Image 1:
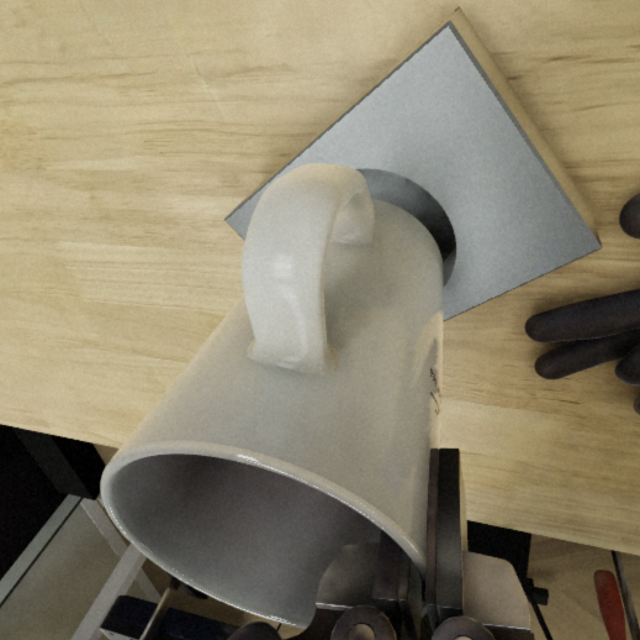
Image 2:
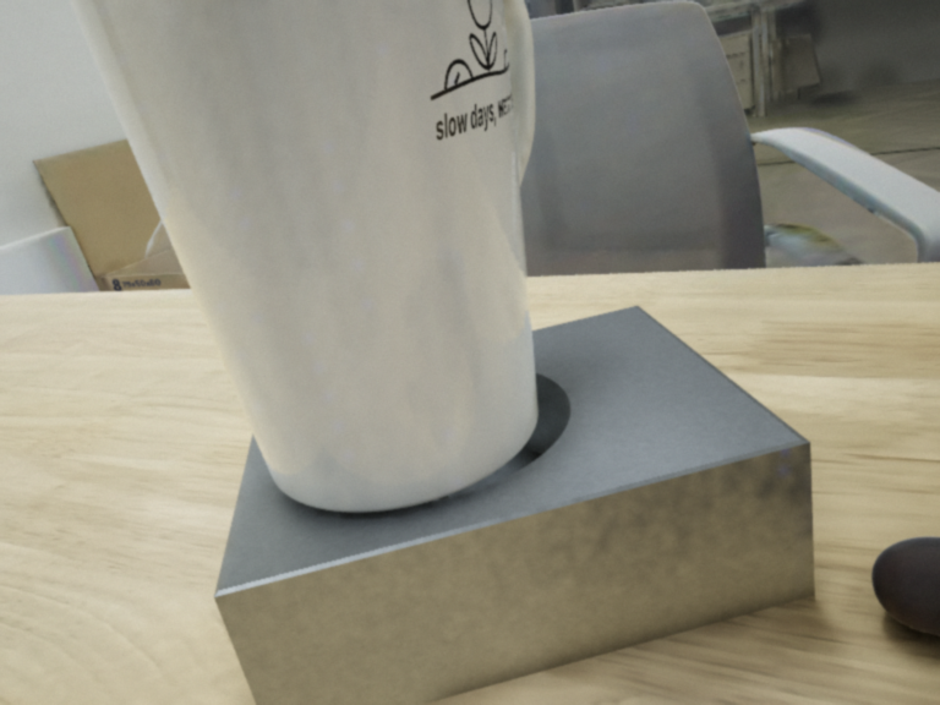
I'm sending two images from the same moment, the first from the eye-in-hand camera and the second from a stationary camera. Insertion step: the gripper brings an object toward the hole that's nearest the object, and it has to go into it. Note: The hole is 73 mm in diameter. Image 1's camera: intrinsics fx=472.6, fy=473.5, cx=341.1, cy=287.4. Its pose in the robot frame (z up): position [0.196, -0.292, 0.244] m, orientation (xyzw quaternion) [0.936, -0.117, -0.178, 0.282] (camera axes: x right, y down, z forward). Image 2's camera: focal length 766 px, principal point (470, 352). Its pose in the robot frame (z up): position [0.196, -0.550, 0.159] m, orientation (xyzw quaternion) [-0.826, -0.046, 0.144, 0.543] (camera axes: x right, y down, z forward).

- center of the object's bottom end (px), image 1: (366, 265)
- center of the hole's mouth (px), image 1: (371, 248)
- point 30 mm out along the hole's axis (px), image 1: (354, 287)
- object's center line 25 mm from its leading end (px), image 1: (353, 299)
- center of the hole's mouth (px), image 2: (431, 425)
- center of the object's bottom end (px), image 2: (405, 435)
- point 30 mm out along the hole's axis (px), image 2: (406, 319)
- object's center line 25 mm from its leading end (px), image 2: (384, 347)
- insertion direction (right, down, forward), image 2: [0.19, 0.91, 0.37]
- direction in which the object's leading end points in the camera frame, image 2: [0.18, 0.90, 0.40]
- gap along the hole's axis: 1 mm
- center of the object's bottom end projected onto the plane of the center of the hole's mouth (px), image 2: (407, 440)
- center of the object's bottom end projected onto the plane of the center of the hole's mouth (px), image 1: (366, 263)
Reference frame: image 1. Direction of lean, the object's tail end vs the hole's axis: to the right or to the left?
right
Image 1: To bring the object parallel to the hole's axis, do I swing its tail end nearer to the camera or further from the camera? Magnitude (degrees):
1 deg nearer
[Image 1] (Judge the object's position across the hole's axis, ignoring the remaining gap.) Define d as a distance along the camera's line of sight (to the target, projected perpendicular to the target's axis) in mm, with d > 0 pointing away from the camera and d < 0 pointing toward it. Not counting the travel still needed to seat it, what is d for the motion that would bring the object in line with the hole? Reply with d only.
-9
